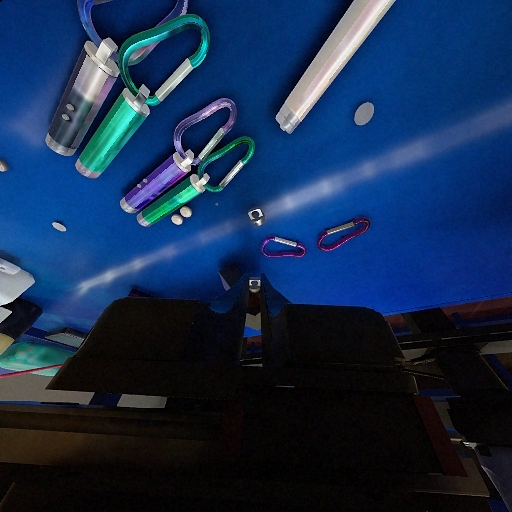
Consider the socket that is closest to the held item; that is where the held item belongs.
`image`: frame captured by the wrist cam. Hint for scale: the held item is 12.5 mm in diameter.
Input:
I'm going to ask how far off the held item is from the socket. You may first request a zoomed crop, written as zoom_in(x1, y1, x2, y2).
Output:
zoom_in(200, 240, 300, 340)
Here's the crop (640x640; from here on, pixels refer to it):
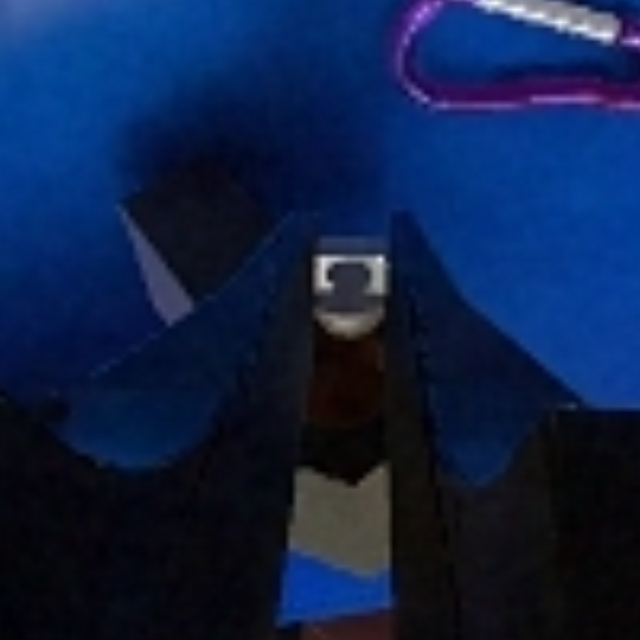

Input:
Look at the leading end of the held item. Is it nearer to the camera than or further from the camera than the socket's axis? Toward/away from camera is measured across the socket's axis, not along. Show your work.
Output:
Leading end at (349,310), socket at (339,374)
Gap along the axis ≈ 5.2 mm
Pushed straight in, it lands at (352,330)
Its miss has a component of 40.8 px further from the camera
Scale that way ≈ 5.9 px/mm
Offset = 40.8 / 5.9 = 6.9 mm
Final answer: further
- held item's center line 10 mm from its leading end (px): (349,263)
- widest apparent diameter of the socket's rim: 106 px
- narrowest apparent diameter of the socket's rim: 92 px
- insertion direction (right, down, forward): [0.08, 0.71, 0.70]
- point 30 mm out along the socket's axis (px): (317,245)
